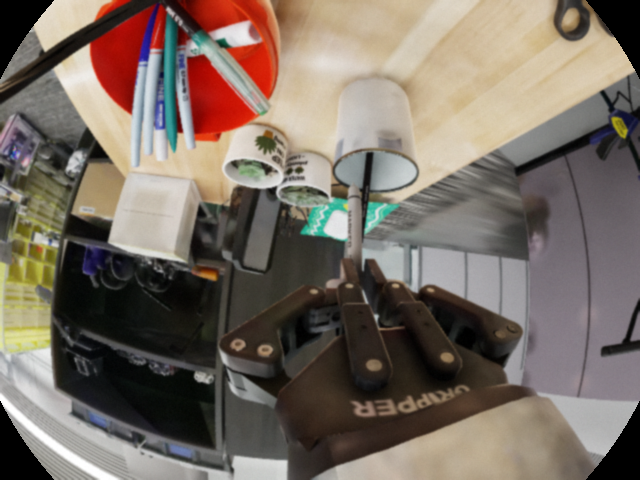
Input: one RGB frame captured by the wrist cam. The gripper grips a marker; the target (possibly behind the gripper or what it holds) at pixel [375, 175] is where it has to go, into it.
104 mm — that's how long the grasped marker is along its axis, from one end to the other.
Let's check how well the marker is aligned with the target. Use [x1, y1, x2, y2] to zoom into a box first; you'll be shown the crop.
[260, 70, 510, 320]
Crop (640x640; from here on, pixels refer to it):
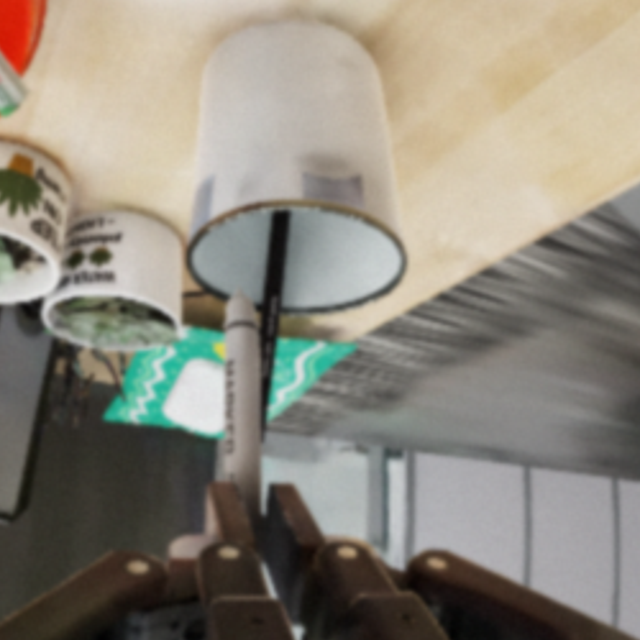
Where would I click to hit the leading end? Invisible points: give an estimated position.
(239, 286)
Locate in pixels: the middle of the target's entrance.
(296, 269)
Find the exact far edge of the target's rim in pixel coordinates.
(292, 315)
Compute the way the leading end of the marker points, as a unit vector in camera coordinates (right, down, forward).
[0.03, -0.92, 0.39]
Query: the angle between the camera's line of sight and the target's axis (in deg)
60
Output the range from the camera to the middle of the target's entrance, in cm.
21.3 cm
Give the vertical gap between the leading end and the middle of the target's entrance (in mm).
9
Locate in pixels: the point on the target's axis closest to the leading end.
(296, 294)
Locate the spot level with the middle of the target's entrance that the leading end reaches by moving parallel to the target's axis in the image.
(239, 262)
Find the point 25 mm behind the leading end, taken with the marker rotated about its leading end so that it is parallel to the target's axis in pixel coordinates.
(236, 358)
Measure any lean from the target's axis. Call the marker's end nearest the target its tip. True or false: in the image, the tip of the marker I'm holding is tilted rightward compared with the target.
False
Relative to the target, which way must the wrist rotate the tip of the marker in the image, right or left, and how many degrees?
Right, 4 degrees
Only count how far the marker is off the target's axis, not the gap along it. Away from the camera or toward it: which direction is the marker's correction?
Away from the camera.
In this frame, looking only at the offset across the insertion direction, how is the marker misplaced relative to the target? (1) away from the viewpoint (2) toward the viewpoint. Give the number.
2
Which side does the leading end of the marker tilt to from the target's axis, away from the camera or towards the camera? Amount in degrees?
9° away
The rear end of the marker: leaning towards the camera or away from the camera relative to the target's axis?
Towards
